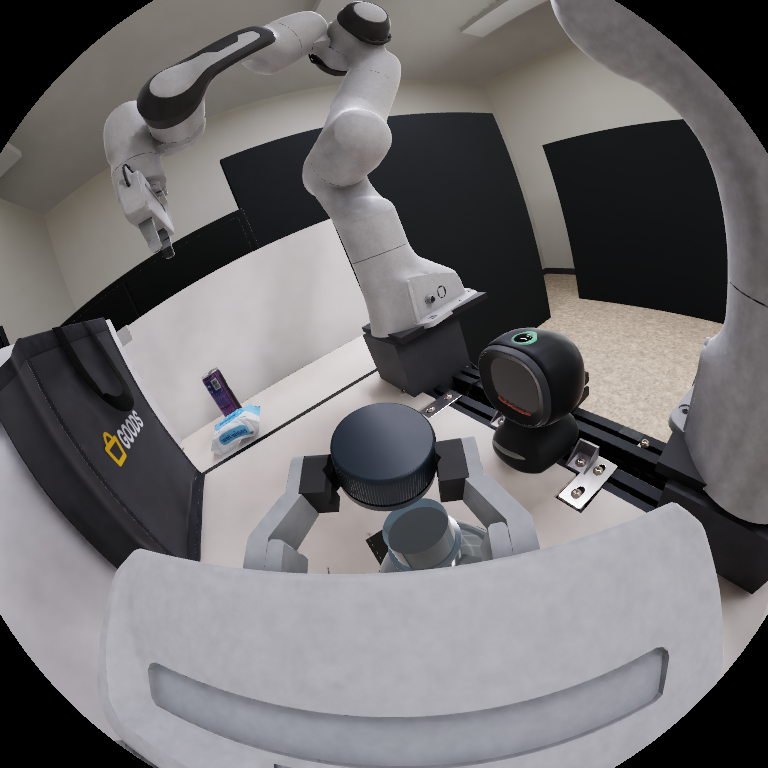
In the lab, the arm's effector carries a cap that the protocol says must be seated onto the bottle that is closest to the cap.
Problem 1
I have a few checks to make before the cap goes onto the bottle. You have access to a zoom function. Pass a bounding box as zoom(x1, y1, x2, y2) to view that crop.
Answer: zoom(270, 400, 460, 590)
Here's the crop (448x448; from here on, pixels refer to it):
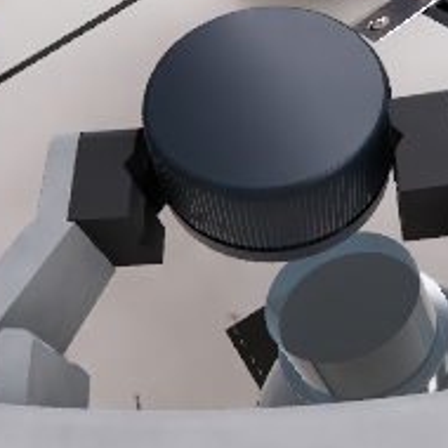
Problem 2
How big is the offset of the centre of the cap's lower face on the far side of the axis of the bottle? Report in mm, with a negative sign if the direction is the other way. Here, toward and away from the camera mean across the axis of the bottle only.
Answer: 1.6
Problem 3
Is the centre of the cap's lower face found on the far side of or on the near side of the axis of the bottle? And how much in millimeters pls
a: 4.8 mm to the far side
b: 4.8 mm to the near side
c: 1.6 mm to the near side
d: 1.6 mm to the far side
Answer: d
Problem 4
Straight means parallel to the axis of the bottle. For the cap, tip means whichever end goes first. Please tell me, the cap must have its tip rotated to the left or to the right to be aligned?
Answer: To the right.
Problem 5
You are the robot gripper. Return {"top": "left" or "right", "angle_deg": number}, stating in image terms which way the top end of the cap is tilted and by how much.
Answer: {"top": "right", "angle_deg": 11}
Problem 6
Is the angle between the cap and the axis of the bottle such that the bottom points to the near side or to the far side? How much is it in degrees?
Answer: 15° to the far side
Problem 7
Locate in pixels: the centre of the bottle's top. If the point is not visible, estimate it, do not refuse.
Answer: (340, 293)
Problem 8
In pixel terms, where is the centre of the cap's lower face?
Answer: (275, 161)
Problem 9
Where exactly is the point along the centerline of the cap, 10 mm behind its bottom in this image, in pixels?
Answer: (269, 124)
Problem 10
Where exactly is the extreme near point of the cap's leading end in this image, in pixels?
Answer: (317, 254)
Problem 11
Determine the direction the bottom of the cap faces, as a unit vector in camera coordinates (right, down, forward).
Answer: [0.09, 0.78, 0.62]
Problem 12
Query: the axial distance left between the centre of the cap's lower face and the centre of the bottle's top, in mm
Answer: 38.6
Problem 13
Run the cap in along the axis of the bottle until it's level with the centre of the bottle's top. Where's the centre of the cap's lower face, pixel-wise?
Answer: (341, 286)
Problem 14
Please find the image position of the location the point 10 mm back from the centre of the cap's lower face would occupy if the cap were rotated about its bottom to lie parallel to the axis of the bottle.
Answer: (253, 119)
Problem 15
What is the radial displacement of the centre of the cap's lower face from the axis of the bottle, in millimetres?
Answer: 1.8
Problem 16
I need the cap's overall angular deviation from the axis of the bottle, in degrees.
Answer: 19
